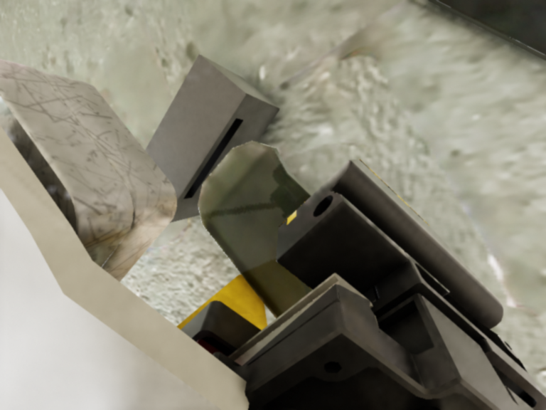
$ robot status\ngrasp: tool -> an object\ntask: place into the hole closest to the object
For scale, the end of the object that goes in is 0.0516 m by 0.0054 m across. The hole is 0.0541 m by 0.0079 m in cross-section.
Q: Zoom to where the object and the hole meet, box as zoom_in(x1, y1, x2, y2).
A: zoom_in(120, 60, 350, 290)
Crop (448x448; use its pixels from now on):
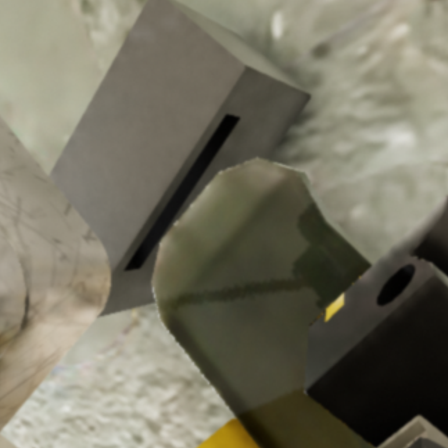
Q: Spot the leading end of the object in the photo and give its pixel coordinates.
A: (191, 208)
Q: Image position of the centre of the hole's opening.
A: (180, 196)
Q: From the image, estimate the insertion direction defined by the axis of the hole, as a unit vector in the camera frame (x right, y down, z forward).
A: [-0.72, -0.66, 0.21]
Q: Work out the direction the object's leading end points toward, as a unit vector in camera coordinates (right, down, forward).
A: [-0.65, -0.73, 0.20]
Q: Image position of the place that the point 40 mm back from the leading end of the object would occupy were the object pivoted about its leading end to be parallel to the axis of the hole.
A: (299, 309)
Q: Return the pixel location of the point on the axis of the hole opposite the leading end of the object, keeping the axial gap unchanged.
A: (197, 213)
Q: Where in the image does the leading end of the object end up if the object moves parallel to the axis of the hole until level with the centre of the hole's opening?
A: (173, 191)
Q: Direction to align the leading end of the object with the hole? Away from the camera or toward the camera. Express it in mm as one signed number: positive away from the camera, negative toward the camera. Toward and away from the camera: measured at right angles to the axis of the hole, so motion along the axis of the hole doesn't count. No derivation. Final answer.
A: 5.3
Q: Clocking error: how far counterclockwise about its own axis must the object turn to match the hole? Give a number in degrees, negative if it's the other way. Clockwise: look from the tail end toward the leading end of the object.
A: -1
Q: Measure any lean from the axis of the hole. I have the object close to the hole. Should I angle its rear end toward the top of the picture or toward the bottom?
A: Top
